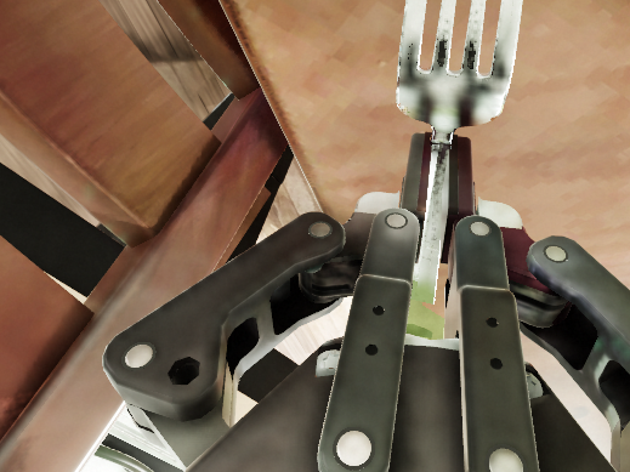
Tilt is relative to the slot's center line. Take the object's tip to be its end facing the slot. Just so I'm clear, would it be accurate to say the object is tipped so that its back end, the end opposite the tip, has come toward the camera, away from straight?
Yes
